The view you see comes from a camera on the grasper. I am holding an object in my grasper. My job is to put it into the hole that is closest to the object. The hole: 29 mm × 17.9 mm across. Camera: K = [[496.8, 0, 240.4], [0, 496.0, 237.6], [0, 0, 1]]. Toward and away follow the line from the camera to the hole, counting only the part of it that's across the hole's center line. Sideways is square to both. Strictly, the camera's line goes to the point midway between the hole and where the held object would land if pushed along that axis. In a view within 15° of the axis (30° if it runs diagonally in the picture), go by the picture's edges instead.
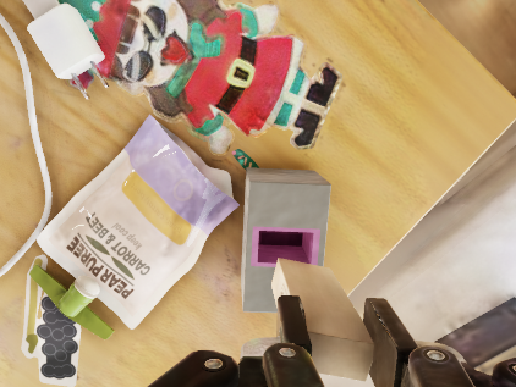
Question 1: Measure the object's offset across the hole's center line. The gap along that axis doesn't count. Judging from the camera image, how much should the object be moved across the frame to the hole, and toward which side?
1.9 mm toward the left

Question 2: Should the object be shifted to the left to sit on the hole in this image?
Yes

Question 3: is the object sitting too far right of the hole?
yes

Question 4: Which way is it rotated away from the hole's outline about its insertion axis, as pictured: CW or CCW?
CW

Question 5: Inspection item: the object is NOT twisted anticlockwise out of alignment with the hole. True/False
True

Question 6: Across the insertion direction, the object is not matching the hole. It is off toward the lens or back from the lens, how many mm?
Back from the lens, 2.7 mm.

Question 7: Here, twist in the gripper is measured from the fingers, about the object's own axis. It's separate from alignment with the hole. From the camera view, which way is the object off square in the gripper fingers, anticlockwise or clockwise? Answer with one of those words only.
clockwise

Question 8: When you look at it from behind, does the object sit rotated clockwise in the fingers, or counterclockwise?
clockwise

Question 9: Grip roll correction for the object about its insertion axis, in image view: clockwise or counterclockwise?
counterclockwise
